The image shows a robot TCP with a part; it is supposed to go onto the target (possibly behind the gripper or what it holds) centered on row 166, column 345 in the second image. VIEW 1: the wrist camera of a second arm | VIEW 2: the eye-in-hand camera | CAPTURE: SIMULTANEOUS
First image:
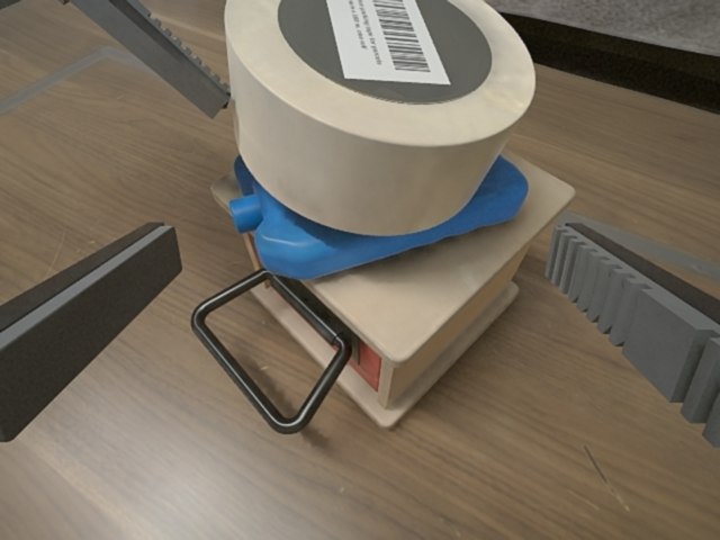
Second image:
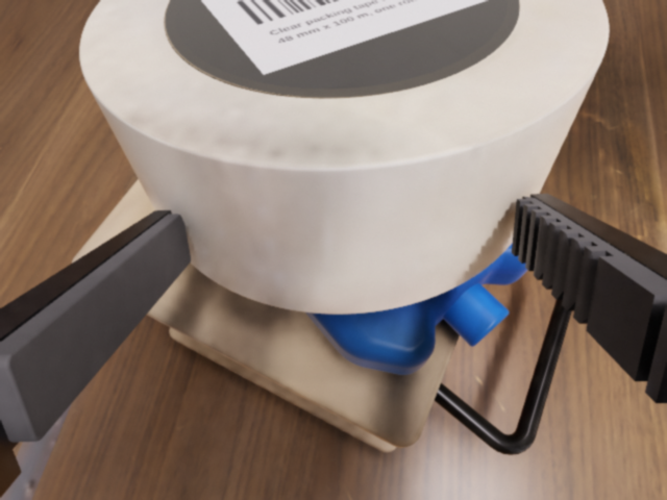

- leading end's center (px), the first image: [363, 132]
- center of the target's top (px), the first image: [375, 160]
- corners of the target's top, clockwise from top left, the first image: [231, 142], [454, 93], [530, 180], [265, 255]
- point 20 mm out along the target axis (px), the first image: [376, 126]
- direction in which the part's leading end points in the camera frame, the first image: [-0.18, 0.51, 0.84]
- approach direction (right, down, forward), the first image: [0.00, 0.57, 0.82]
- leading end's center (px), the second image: [344, 154]
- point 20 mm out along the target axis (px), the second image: [343, 128]
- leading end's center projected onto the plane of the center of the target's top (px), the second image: [344, 180]
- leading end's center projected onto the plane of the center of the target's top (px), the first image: [363, 157]

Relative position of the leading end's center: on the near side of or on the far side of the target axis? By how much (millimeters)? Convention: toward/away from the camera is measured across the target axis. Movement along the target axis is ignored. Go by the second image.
6.3 mm to the near side

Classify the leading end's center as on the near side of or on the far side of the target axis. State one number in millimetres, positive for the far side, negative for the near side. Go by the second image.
-6.3

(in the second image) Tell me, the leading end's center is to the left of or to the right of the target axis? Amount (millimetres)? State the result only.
0.2 mm left

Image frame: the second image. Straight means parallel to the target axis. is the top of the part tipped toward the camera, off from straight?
no

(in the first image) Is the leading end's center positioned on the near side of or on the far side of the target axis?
far side

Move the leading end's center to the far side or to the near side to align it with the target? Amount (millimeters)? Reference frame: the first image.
2.0 mm to the near side
